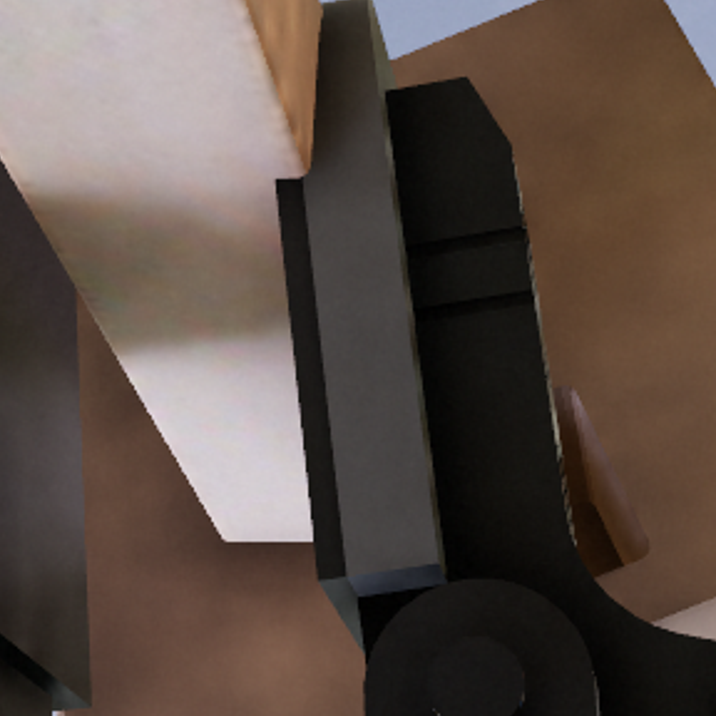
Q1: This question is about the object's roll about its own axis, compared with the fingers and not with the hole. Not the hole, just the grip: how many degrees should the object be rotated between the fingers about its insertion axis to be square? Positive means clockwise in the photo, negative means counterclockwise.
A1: -8°
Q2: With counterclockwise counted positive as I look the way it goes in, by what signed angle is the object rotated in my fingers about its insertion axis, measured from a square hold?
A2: -8°
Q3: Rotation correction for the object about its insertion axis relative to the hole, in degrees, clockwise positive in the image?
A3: -24
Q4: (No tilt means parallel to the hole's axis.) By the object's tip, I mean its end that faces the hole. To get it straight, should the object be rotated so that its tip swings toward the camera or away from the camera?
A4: Toward the camera
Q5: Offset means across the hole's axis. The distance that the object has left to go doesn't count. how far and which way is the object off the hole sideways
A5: 10.1 mm left
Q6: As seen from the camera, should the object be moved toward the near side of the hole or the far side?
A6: near
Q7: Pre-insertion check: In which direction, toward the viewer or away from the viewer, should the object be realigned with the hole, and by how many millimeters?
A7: Toward the viewer, 6.1 mm
